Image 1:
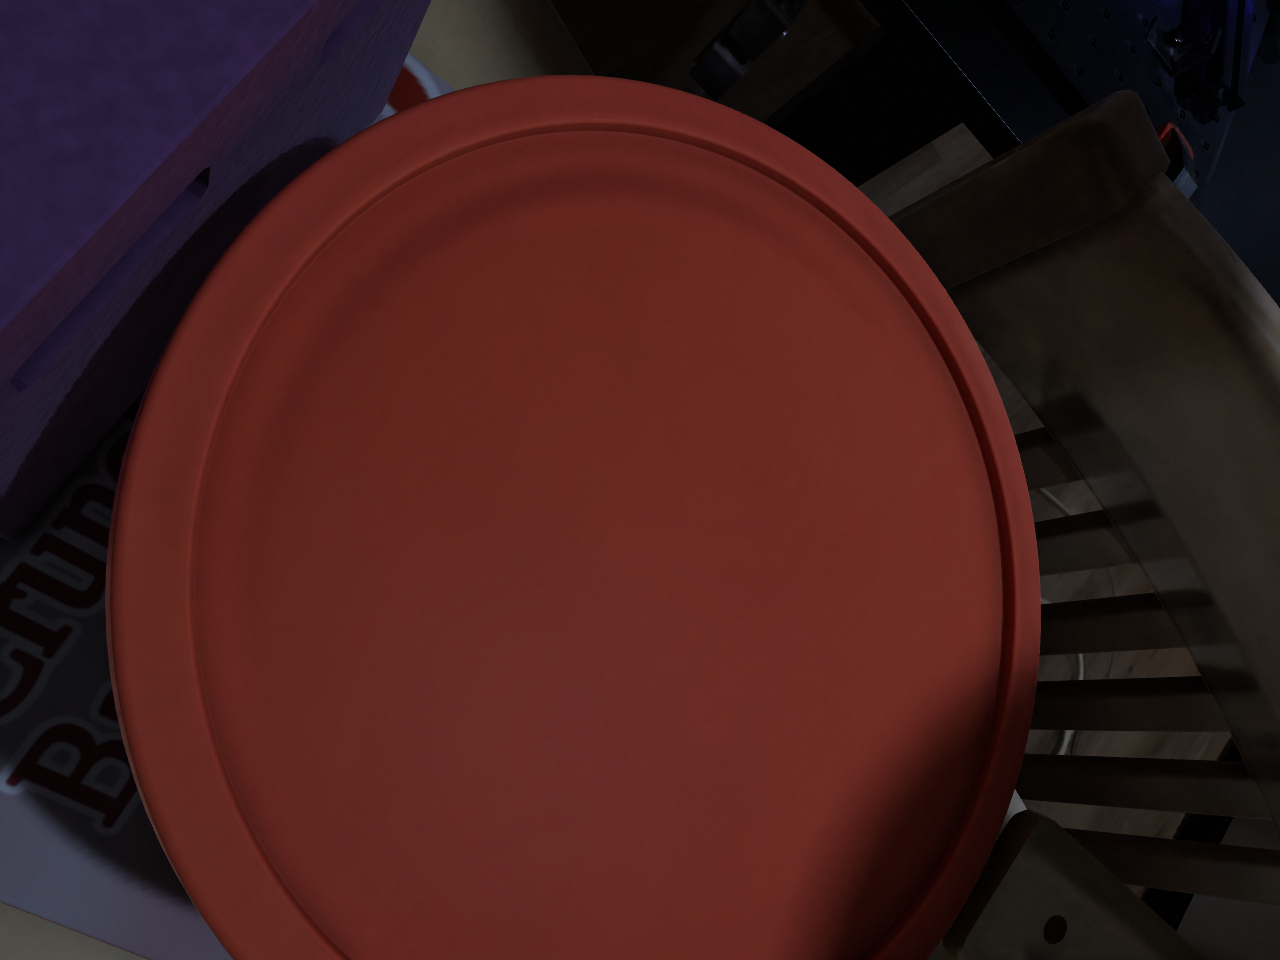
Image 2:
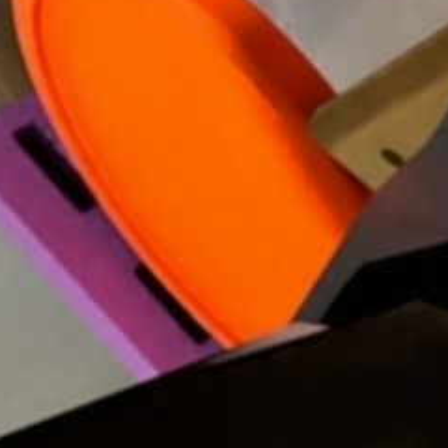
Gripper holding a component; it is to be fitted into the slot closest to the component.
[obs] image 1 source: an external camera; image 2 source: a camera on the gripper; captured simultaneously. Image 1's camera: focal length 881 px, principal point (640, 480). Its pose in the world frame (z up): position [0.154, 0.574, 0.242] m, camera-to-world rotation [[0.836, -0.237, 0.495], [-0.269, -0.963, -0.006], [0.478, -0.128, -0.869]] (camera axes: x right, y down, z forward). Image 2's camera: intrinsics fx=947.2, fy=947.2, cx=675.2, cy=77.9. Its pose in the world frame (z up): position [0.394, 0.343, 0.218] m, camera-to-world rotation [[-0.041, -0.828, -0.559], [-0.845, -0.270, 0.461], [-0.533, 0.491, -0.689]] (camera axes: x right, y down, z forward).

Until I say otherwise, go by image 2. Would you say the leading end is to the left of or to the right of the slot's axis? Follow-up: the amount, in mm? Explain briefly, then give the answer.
Leading end at (365, 167), slot at (177, 300)
Gap along the axis ≈ 167.8 mm
Pushed straight in, it lands at (177, 301)
Its miss has a component of 0.7 px right
Scale that way ≈ 3.22 px/mm
Offset = 0.7 / 3.22 = 0.2 mm
Answer: Right, 0.2 mm
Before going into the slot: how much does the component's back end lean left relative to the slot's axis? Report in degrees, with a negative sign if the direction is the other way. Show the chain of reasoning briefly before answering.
Leading end at (365, 167)
20 mm back along its center line: (405, 146)
If it were straight, that would be at (403, 139)
The difference has a component of 2.7 px right
At about 4.95 px/mm, that's 2.7 / 4.95 = 0.5 mm
Its back end leans asin(0.5 / 20) = 1° that way, so its leading end points left
Answer: -1
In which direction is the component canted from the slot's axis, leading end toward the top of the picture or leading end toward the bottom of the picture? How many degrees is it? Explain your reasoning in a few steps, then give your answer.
Leading end at (365, 167)
20 mm back along its center line: (405, 146)
If it were straight, that would be at (403, 139)
The difference has a component of 6.6 px toward the bottom of the picture
At about 4.78 px/mm, that's 6.6 / 4.78 = 1.4 mm
Its back end leans asin(1.4 / 20) = 4° that way, so its leading end points toward the top of the picture
Answer: Up, 4°
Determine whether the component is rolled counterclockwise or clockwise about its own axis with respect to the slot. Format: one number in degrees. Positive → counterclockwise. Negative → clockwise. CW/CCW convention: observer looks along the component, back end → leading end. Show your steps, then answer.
Across its leading end, its midline runs from (311, 121) to (416, 210)
Matched to the slot, that would run from (322, 111) to (407, 220)
So it's rolled about 12° counterclockwise
Answer: 12
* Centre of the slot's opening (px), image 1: (117, 276)
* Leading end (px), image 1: (988, 877)
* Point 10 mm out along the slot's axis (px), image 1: (194, 329)
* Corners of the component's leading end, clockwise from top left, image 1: (1019, 803), (1041, 815), (954, 956), (934, 938)
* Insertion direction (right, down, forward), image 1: [-0.75, -0.57, -0.33]
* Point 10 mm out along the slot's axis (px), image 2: (184, 295)
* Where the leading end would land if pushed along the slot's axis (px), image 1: (115, 278)
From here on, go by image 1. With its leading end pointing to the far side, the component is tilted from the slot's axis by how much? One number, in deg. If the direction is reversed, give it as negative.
3
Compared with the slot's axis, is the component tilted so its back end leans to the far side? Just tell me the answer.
No
